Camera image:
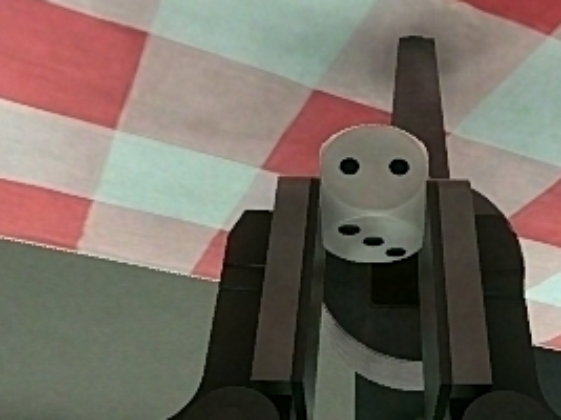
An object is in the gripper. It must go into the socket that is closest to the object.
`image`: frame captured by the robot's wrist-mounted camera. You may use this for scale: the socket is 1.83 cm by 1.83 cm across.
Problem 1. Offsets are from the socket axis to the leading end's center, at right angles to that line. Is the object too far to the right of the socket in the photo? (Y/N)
N
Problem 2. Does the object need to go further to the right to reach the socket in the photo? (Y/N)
Y
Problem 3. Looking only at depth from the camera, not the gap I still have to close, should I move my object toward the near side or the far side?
Toward the near side.
